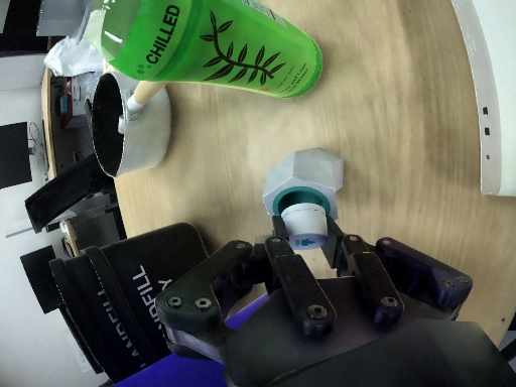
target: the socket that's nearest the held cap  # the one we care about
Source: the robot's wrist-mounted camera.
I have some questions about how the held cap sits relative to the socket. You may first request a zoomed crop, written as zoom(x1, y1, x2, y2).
zoom(250, 170, 360, 280)
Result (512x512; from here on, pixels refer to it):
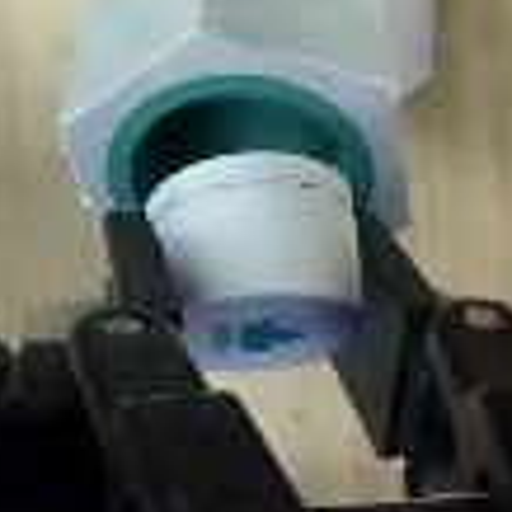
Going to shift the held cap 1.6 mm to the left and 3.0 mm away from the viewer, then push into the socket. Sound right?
No. Tilt the held cap's tail end 7 degrees to the left and 16 degrees toward the viewer, pivoting on its leading end. Then make that move, and slide it straight in.
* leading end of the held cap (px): (248,204)
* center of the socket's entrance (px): (239,180)
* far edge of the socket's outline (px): (234,254)
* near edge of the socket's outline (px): (243,95)
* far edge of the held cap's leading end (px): (241,250)
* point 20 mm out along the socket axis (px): (232,280)
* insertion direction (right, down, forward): [0.17, -0.65, 0.74]
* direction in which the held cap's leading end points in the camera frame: [0.02, -0.83, 0.55]
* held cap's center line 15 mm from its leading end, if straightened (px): (243,283)
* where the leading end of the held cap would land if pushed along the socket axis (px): (250,166)
